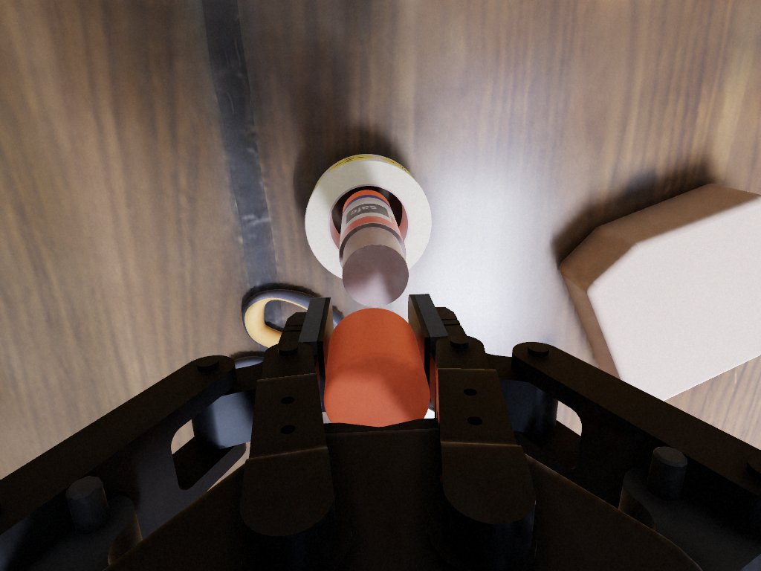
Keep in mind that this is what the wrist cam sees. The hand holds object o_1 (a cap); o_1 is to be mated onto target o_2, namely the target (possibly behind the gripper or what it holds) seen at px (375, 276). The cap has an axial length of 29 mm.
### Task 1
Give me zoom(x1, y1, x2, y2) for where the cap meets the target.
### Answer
zoom(150, 140, 450, 440)
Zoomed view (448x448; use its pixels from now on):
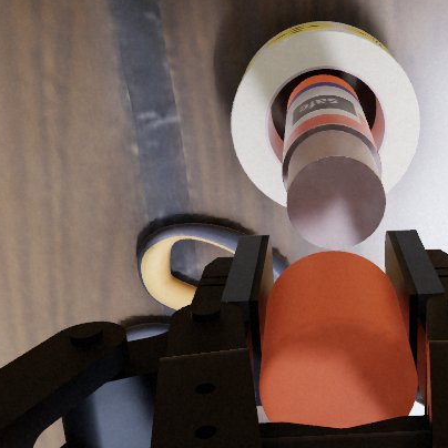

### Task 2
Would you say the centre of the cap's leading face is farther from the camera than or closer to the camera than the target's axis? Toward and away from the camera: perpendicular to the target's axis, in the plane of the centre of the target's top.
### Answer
Farther

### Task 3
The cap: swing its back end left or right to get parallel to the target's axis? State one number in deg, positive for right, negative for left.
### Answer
0

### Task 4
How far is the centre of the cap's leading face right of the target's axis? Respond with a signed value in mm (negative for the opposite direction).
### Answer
-3.4

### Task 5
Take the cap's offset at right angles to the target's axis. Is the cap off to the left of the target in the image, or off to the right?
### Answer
It's off to the left.

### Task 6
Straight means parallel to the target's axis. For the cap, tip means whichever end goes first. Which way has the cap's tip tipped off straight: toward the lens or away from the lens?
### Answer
Away from the lens, by 2°.

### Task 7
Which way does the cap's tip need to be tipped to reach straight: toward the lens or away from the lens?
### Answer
Toward the lens, by 2°.
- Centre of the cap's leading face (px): (332, 311)
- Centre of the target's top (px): (336, 203)
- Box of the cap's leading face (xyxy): [266, 250, 397, 368]
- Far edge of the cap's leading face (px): (339, 368)
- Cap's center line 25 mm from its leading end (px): (338, 379)
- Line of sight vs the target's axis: 21°

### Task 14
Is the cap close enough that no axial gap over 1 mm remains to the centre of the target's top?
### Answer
No
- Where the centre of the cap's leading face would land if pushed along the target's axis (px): (327, 250)
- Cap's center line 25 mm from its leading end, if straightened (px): (338, 383)
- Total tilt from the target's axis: 2°
